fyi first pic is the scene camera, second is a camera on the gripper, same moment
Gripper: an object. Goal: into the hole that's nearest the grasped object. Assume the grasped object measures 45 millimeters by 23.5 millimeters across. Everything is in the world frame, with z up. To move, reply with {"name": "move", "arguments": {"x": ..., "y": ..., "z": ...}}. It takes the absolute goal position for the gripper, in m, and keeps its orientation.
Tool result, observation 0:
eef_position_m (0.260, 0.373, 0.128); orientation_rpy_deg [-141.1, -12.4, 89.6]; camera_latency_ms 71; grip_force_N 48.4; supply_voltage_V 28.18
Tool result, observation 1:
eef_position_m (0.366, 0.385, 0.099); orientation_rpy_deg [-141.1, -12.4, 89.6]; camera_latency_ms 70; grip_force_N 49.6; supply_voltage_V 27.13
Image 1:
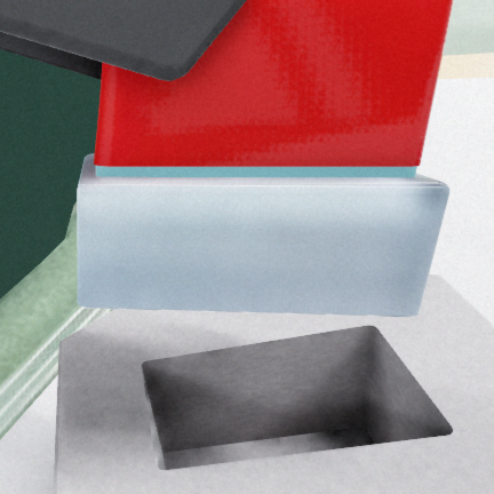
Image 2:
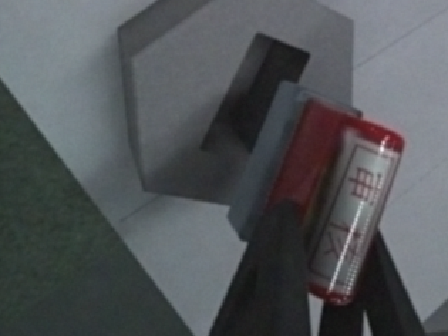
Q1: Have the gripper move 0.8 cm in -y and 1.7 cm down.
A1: {"name": "move", "arguments": {"x": 0.366, "y": 0.377, "z": 0.082}}
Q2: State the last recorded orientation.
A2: [-141.1, -12.4, 89.6]
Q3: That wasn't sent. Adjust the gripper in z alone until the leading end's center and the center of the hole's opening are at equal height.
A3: {"name": "move", "arguments": {"x": 0.366, "y": 0.385, "z": 0.069}}
